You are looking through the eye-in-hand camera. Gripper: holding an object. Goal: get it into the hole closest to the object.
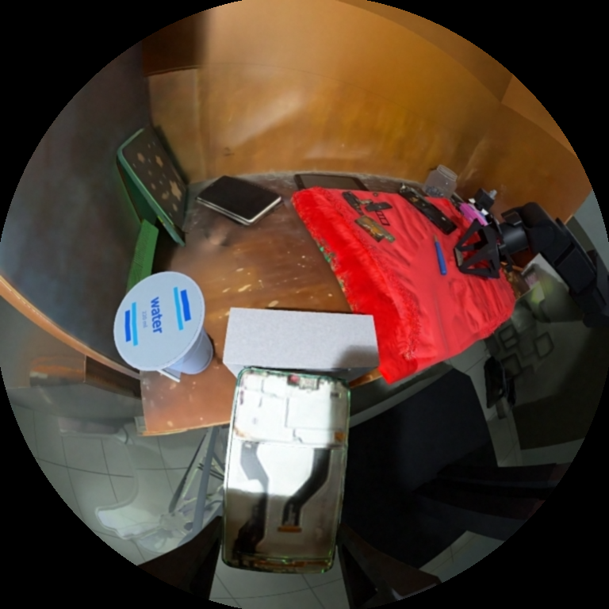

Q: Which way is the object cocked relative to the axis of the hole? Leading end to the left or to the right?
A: Right

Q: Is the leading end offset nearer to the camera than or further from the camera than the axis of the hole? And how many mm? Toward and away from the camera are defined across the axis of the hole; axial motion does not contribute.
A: Can't tell exactly from this view: probably between 11.0 mm nearer and 3.0 mm further. I'd look again from closer, or from another side.

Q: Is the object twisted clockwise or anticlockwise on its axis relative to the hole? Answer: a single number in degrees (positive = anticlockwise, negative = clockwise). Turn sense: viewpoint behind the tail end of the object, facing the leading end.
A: +1
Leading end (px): x=295, y=373
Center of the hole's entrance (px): x=298, y=369
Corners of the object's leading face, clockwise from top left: x=244, y=365, x=345, y=377, x=343, y=378, x=245, y=367
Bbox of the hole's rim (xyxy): [243, 366, 351, 371]
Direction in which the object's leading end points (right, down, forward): [0.08, -0.86, 0.50]
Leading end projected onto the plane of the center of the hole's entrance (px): x=295, y=367
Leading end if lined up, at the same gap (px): x=298, y=375
